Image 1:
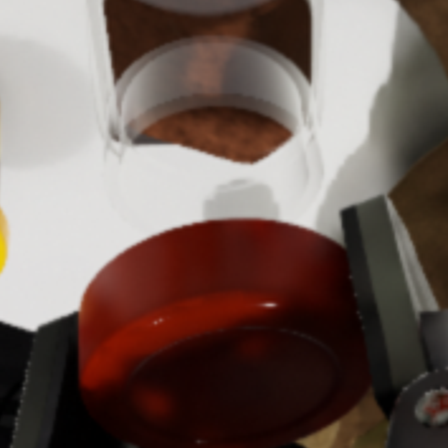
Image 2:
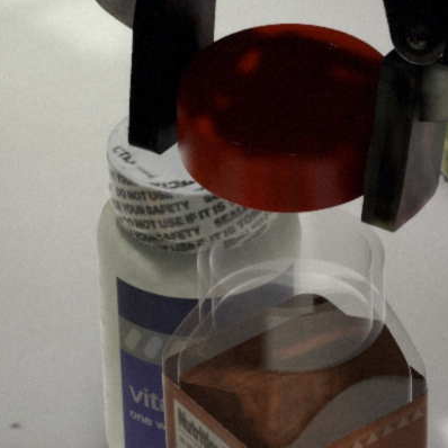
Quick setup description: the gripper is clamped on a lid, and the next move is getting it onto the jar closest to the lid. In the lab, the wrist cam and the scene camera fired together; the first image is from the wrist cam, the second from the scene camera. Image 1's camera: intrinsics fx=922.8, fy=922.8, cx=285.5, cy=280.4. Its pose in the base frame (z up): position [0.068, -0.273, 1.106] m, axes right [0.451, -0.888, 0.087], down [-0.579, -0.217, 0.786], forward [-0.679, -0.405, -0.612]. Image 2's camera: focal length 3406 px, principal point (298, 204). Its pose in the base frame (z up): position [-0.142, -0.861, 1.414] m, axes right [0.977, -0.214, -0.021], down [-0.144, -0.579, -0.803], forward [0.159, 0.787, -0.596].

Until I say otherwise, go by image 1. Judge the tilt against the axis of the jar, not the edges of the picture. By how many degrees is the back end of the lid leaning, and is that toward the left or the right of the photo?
3°, toward the right.
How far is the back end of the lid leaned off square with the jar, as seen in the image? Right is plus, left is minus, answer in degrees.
3°
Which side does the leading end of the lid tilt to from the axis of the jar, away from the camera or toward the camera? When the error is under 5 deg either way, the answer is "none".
none
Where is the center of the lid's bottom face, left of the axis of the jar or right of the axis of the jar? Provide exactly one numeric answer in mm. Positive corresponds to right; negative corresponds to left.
0.4
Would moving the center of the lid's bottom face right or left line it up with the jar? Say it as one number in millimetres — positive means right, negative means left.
-0.4
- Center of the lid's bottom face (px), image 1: (225, 312)
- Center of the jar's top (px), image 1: (215, 179)
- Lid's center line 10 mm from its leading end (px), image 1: (232, 367)
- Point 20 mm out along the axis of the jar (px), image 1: (220, 269)
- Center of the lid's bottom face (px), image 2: (289, 142)
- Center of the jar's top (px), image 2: (290, 256)
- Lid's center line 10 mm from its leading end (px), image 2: (289, 102)
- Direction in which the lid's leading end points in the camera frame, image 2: [0.00, 0.77, 0.64]
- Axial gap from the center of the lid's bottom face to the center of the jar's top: 28.6 mm
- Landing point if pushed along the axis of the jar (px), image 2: (292, 257)
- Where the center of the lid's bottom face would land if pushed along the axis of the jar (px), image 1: (217, 179)
